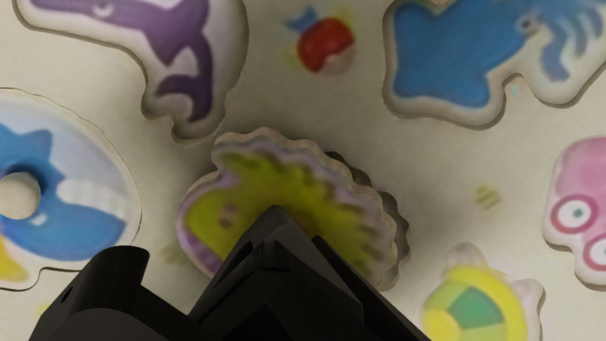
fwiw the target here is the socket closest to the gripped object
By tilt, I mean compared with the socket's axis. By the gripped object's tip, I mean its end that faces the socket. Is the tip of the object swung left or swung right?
It's swung right.
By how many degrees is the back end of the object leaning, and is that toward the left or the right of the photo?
9°, toward the left.
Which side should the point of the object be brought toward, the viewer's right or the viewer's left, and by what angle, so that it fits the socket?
The viewer's left, 9°
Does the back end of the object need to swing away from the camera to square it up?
No
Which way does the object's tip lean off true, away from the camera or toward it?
Toward
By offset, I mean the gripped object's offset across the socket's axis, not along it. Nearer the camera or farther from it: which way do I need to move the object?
Farther from it.
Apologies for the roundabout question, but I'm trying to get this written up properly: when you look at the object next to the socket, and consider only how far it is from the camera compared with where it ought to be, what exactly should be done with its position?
Move it farther from the camera
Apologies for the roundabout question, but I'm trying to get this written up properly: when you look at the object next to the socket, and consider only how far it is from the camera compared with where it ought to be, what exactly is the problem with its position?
It's too close to the camera
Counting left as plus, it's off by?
6.8 mm
